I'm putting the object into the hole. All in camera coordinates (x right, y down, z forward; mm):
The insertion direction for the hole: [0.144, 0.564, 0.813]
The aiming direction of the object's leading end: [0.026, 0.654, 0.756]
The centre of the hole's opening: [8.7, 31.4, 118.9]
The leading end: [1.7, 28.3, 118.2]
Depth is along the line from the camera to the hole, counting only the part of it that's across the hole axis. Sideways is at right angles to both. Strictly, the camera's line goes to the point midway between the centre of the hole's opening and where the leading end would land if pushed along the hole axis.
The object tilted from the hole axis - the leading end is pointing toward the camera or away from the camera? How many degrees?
toward, 4.3°
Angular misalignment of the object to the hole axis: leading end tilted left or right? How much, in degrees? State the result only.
left, 8.1°
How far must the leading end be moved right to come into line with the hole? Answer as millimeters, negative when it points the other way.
5.8
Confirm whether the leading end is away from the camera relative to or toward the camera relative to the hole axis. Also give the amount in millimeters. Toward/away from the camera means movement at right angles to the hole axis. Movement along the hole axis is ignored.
away, 3.8 mm
